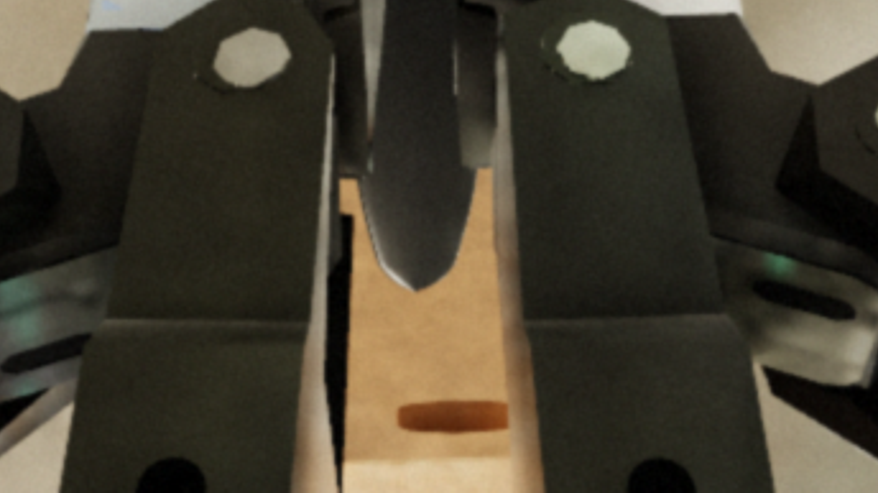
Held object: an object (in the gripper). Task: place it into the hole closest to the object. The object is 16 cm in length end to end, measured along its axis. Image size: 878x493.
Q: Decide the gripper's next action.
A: Shift the object 4.3 mm right and 8.0 mm to the far side. Then slide it straight in.
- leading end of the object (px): (416,283)
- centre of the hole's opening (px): (458,416)
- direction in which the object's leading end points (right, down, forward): [0.02, 0.84, 0.55]
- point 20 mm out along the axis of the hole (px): (456,298)
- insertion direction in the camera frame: [0.04, 0.84, 0.55]
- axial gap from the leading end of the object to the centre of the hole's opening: 30.5 mm
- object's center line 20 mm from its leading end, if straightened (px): (410,139)
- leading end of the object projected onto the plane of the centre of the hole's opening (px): (424,471)
